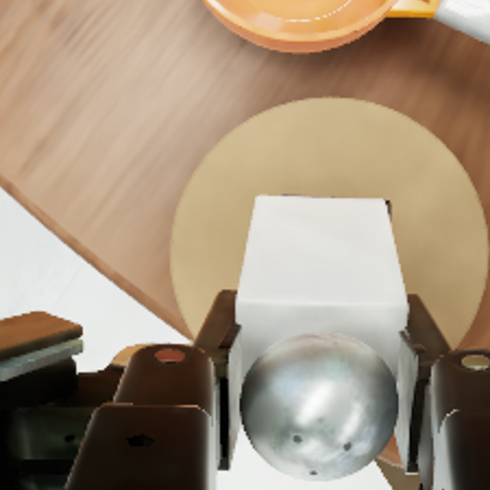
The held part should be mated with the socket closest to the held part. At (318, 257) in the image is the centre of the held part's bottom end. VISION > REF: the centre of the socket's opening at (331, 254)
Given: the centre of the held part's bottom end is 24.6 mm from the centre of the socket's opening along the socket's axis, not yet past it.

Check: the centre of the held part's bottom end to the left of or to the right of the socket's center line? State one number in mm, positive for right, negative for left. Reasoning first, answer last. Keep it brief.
Leading end at (318, 257), socket at (331, 254)
Gap along the axis ≈ 24.6 mm
Pushed straight in, it lands at (316, 255)
Its miss has a component of 15.6 px left
Scale that way ≈ 3.27 px/mm
Offset = 15.6 / 3.27 = 4.8 mm
So: -4.8

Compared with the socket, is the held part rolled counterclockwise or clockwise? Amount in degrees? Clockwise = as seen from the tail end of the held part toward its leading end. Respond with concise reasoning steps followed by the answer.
Across its leading end, its midline runs from (255, 254) to (381, 258)
Matched to the socket, that would run from (255, 252) to (381, 260)
So it's rolled about 2° counterclockwise
So: Counterclockwise, 2°

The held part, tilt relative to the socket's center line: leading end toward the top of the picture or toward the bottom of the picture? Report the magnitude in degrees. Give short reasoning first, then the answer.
Leading end at (318, 257)
50 mm back along its center line: (319, 353)
If it were straight, that would be at (326, 262)
The difference has a component of 93.1 px toward the bottom of the picture
At about 5.24 px/mm, that's 93.1 / 5.24 = 17.8 mm
Its tail end leans asin(17.8 / 50) = 21° that way, so its leading end points toward the top of the picture
So: Up, 21°

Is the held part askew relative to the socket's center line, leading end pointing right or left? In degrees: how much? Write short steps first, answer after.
Leading end at (318, 257)
50 mm back along its center line: (319, 353)
If it were straight, that would be at (326, 262)
The difference has a component of 7.1 px left
At about 5.43 px/mm, that's 7.1 / 5.43 = 1.3 mm
Its tail end leans asin(1.3 / 50) = 1° that way, so its leading end points right
So: Right, 1°

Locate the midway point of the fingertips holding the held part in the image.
(317, 338)

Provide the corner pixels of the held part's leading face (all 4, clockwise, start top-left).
(255, 194), (385, 197), (377, 314), (254, 311)

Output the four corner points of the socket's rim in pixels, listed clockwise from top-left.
(278, 193), (391, 200), (385, 314), (269, 307)

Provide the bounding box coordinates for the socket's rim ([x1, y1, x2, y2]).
[269, 193, 391, 314]

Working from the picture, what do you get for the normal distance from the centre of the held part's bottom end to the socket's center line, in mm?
4.8 mm
